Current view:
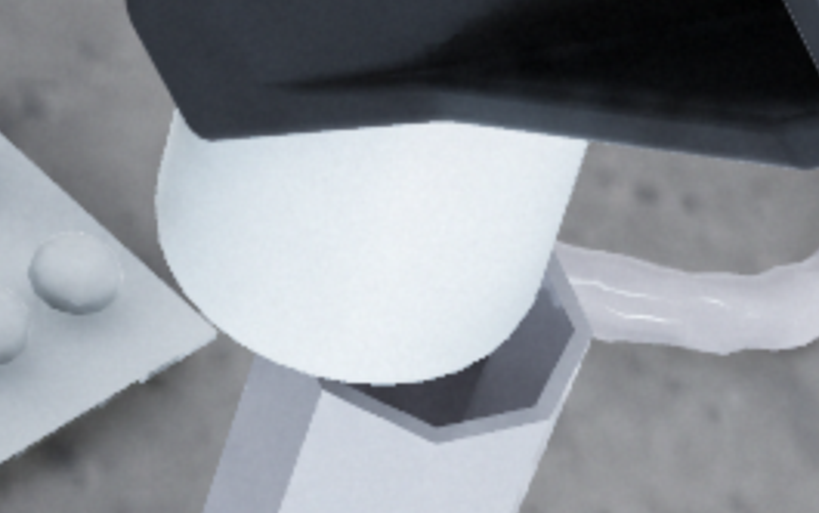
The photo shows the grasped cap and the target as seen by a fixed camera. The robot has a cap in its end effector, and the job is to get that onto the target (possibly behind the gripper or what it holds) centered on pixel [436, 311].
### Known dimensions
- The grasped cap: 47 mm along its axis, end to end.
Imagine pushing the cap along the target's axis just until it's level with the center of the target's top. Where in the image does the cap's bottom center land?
(333, 280)

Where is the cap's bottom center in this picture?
(343, 250)

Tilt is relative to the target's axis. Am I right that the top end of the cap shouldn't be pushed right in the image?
No

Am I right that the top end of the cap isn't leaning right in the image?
Yes

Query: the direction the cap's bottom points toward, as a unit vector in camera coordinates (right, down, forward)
[-0.19, 0.65, 0.73]

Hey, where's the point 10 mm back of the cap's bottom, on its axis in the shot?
(370, 159)

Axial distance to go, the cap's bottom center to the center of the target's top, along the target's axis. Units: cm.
0.40 cm

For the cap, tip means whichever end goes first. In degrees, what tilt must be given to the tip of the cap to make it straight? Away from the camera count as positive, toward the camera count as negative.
+6°

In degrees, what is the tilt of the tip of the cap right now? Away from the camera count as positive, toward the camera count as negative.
-6°
